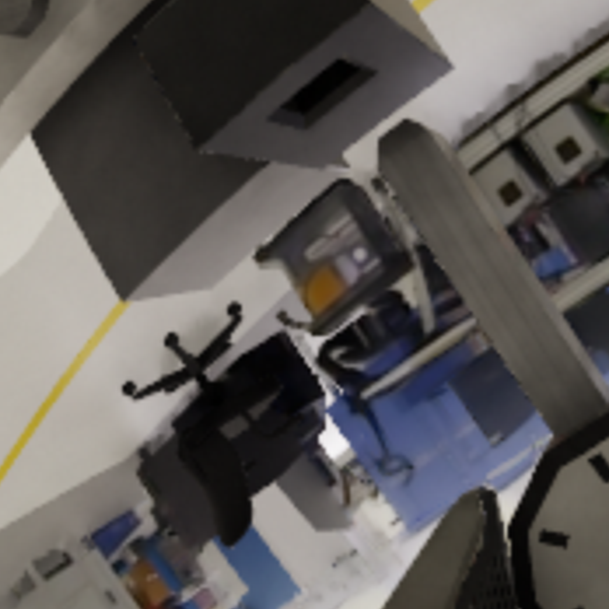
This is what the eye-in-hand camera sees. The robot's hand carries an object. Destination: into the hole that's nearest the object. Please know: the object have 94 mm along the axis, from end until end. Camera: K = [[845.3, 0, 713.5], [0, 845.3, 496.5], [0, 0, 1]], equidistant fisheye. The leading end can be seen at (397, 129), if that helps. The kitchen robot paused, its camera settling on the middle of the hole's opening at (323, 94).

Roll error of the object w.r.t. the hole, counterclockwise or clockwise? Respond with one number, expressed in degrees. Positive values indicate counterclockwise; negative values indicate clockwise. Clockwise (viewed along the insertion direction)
0.8
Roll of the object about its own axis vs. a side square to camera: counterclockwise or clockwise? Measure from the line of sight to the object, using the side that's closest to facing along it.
Counterclockwise
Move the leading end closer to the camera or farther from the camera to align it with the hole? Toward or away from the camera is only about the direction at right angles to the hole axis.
Closer
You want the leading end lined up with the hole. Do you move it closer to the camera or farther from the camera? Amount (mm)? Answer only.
Closer, 8.6 mm
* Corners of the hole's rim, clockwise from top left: (269, 117), (342, 57), (374, 74), (306, 127)
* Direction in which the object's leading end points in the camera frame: [-0.53, -0.80, -0.28]
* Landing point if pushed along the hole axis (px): (369, 87)
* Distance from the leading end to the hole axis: 10.4 mm
